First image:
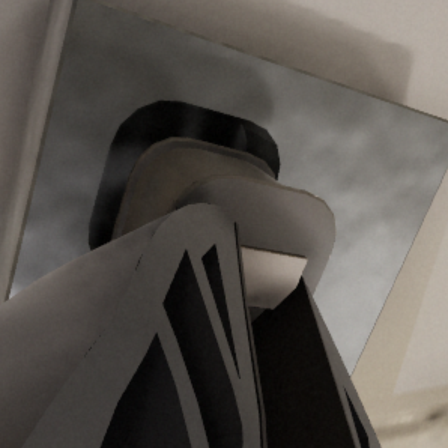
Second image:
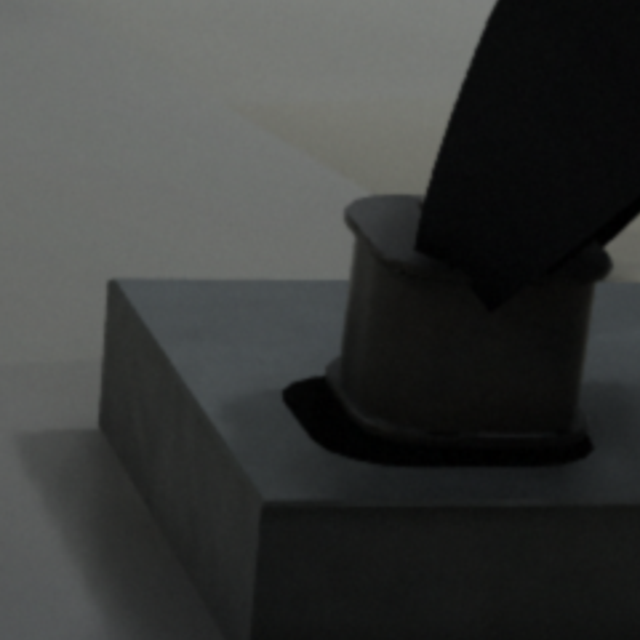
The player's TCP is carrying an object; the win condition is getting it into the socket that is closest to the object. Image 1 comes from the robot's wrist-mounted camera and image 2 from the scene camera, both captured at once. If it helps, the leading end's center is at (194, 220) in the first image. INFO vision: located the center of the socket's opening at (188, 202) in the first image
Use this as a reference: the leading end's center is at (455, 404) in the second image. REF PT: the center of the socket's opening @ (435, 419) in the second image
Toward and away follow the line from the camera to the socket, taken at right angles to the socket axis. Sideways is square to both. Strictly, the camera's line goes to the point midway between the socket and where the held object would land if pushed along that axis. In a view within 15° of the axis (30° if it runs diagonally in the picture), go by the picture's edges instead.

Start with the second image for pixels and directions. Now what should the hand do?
Tilt the object's tail end 2° farther from the camera, pivoting on its leading end. Move the object 2.0 mm left and 2.3 mm closer to the camera. Then guide it straight in.
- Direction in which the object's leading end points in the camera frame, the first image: [-0.32, -0.41, 0.86]
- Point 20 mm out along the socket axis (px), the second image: (452, 245)
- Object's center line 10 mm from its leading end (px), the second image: (466, 319)
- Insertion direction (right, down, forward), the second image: [-0.08, 0.95, 0.29]
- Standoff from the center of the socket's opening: 1.2 mm
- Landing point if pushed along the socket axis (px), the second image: (454, 415)
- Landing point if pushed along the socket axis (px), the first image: (191, 217)
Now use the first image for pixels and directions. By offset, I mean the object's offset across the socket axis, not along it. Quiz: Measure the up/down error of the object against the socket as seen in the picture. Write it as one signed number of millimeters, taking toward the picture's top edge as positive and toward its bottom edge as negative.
-1.5 mm
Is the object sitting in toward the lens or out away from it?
out
